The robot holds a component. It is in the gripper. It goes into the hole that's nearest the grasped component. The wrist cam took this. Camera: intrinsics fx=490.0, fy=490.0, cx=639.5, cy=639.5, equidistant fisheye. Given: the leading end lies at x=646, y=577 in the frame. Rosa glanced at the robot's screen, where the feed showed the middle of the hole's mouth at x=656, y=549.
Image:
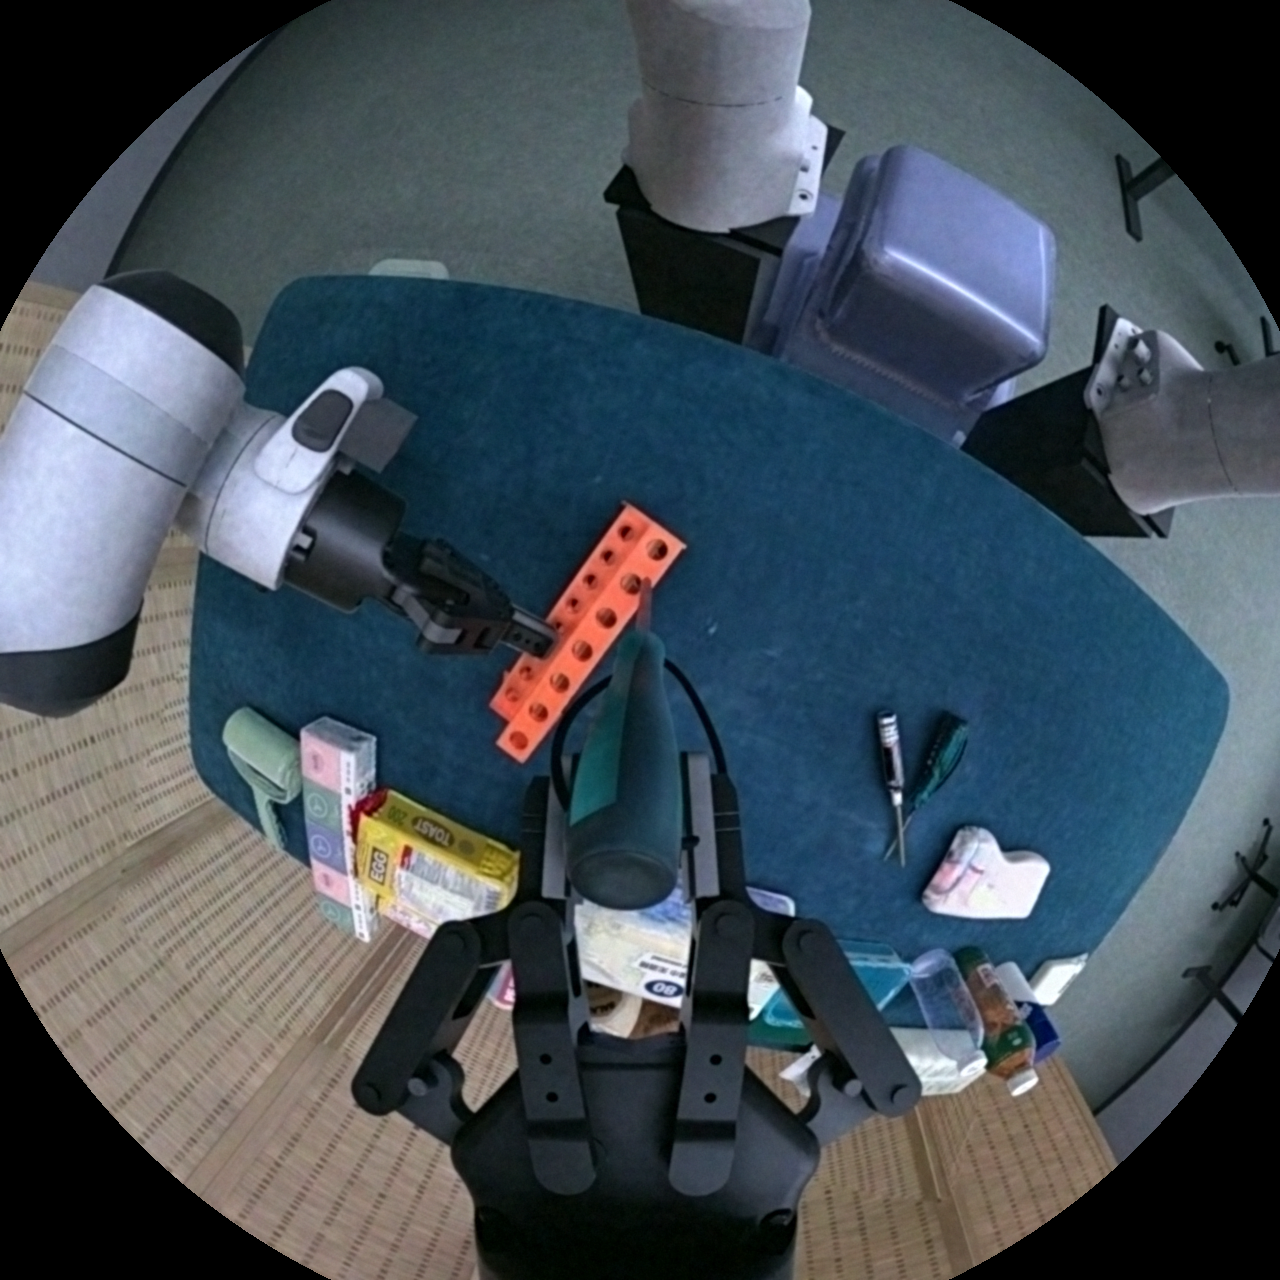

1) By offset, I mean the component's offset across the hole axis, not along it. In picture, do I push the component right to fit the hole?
Yes

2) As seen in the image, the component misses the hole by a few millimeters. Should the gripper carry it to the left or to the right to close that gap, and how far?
To the right, 4.5 mm

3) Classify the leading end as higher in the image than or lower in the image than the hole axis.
Lower

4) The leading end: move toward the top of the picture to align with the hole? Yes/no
Yes

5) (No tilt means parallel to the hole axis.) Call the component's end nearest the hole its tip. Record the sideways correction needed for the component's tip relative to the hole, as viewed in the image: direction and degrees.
Right, 4°

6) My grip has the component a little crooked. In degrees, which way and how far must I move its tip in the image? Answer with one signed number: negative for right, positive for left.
-4°

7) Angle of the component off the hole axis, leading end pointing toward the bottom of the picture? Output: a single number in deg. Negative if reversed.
-14

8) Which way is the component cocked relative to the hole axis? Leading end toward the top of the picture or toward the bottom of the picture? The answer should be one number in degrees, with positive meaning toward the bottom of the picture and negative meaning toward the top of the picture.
-14

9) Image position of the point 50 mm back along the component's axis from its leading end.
x=644, y=610

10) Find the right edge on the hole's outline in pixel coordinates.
x=667, y=549

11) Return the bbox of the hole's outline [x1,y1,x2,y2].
[646, 539, 667, 560]

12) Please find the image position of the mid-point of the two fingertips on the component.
x=630, y=788

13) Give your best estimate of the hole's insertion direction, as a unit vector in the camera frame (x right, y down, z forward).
[0.10, -0.18, 0.98]

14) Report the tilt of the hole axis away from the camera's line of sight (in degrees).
4 degrees

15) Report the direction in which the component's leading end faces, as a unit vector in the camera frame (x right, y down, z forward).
[0.04, -0.41, 0.91]

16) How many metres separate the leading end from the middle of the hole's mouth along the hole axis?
Hard to tell from nearly end-on: about 0.0000 to 0.0270 m. A side view would help.

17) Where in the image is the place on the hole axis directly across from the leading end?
x=655, y=549

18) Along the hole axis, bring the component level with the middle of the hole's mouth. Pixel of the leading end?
x=648, y=576
